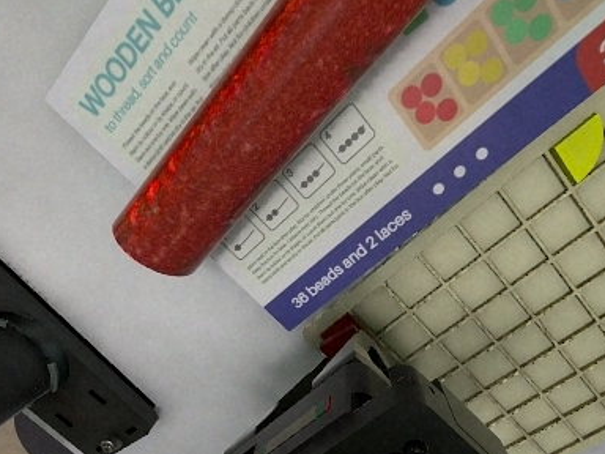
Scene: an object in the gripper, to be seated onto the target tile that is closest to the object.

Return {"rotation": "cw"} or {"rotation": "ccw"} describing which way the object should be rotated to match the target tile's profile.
{"rotation": "ccw"}
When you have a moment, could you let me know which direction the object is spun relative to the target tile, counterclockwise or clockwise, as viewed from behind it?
Clockwise
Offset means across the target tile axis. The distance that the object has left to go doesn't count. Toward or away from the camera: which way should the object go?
Away from the camera
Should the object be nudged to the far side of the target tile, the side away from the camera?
Yes
